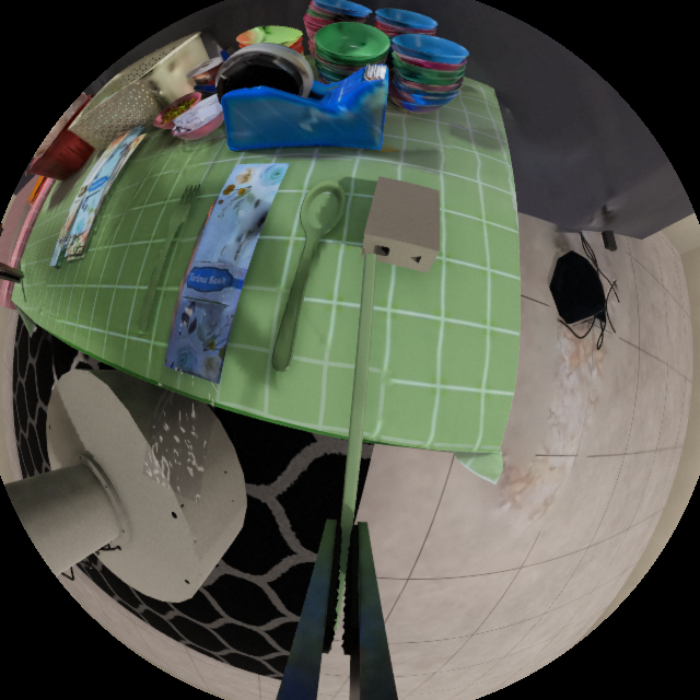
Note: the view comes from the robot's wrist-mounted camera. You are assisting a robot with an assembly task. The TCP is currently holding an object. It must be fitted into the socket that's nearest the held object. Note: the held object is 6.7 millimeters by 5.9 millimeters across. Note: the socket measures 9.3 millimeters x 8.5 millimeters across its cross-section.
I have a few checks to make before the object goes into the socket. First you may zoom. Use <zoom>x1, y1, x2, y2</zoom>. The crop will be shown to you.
<zoom>310, 190, 420, 300</zoom>
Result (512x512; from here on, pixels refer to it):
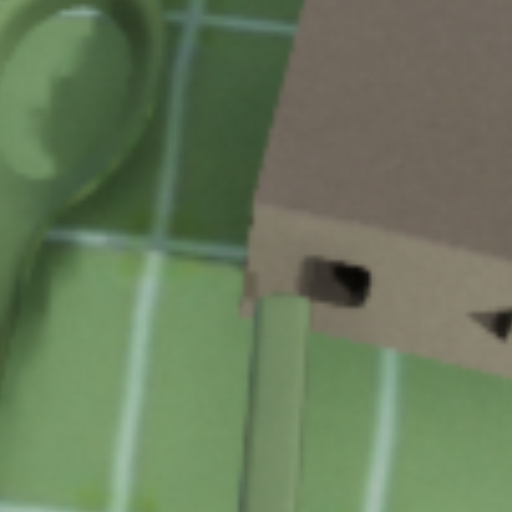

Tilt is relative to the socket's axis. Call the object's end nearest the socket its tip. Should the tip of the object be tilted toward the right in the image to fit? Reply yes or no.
yes

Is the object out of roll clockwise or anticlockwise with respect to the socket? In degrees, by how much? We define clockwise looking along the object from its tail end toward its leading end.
Unclear from this view: probably between 3° clockwise and 32° anticlockwise. I'd look again from closer, or from another side.

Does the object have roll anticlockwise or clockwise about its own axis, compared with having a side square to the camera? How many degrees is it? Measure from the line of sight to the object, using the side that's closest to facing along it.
Unclear from this view: somewhere between 18° clockwise and 18° anticlockwise. A closer look or another angle would help.

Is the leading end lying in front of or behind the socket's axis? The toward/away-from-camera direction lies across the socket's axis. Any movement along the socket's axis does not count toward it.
In front

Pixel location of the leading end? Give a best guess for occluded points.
(283, 306)

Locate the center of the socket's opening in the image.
(332, 283)

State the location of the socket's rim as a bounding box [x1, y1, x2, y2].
[294, 257, 371, 307]

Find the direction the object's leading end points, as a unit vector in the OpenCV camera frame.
[0.10, -0.93, 0.36]

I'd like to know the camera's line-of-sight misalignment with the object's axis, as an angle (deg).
47

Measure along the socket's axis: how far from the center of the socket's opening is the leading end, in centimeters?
0.8 cm

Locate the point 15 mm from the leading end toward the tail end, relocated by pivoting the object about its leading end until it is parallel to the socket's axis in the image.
(262, 407)

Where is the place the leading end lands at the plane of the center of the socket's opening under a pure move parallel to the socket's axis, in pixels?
(294, 256)

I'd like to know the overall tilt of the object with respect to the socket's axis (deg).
7
